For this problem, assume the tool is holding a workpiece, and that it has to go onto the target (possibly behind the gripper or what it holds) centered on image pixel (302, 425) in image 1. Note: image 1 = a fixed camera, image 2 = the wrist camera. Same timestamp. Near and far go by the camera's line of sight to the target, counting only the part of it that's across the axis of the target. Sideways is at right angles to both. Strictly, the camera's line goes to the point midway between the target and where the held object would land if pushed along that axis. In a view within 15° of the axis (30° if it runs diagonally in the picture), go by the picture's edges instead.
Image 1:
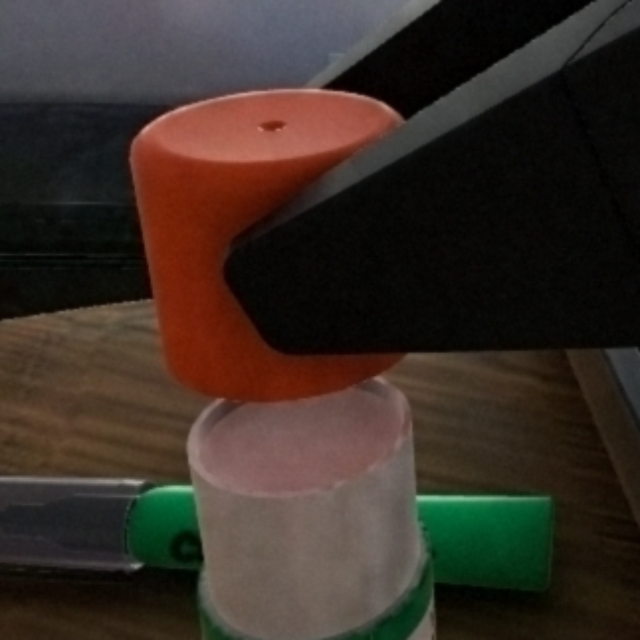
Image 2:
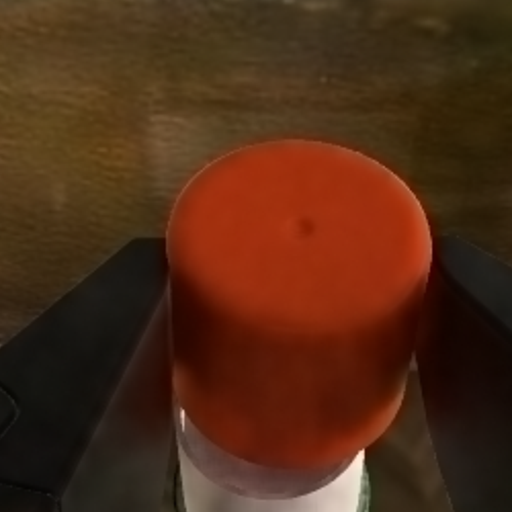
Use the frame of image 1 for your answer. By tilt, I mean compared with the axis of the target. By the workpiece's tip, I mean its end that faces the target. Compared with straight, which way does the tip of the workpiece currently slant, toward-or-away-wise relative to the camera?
Toward the camera
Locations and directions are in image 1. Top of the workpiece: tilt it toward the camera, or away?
Toward
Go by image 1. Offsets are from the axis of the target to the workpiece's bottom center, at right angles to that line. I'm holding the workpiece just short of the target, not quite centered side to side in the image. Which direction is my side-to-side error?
Rightward.
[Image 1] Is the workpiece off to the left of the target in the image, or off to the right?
It's off to the right.
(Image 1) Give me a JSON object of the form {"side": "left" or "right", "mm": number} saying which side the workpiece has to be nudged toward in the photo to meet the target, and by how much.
{"side": "left", "mm": 0.6}
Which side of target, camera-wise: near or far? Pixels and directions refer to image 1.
Far.
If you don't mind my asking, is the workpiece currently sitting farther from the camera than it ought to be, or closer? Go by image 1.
farther
